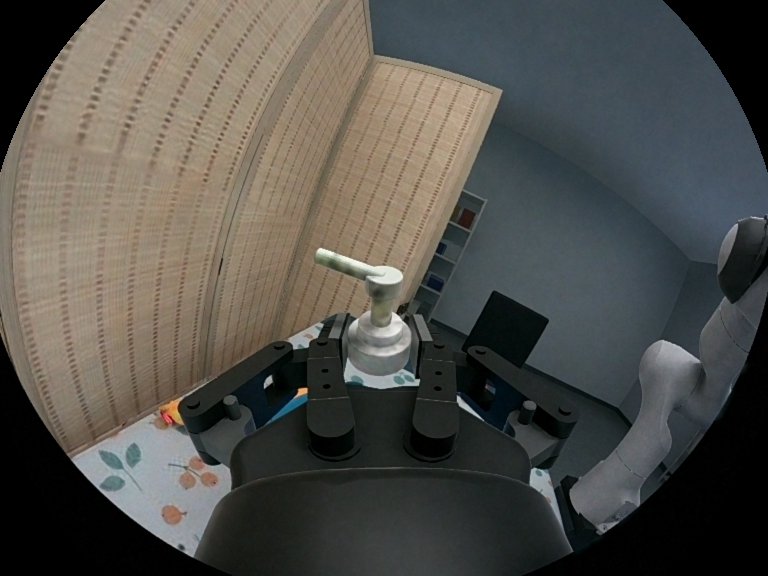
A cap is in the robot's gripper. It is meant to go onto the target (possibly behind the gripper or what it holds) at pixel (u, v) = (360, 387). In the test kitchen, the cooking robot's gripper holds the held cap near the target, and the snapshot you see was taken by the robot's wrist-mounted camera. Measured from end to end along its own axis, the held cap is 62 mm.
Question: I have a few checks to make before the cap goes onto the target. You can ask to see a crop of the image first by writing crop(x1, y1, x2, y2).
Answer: crop(290, 300, 450, 460)
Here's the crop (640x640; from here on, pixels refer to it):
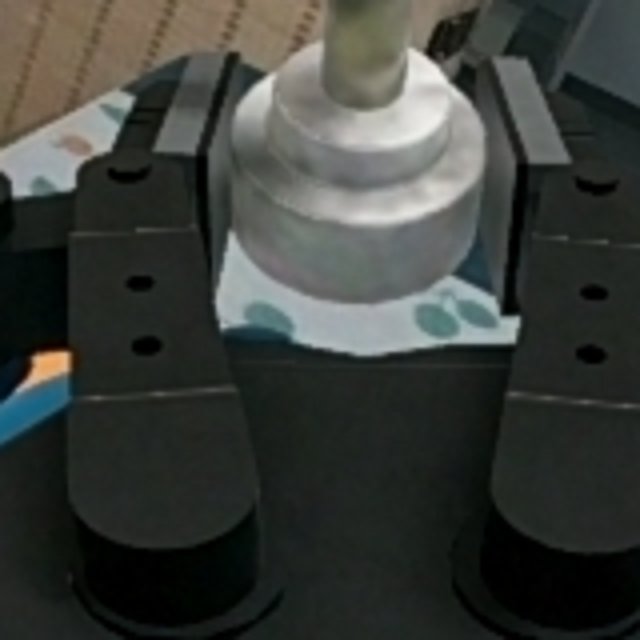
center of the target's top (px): (280, 349)
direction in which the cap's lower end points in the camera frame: [-0.07, 0.85, 0.52]
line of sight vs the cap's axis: 44.8°
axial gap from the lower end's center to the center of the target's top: 29.0 mm

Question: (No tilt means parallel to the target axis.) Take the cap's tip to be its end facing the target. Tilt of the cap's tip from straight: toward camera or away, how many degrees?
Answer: Away, 20.7°

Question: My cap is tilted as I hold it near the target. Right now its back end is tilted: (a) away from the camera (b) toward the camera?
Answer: b

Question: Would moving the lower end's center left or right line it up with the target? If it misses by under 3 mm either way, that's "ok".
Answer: ok

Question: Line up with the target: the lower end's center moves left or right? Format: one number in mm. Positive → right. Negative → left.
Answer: -0.7

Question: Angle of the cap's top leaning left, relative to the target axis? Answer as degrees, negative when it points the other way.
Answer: 15.0
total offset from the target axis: 2.5 mm
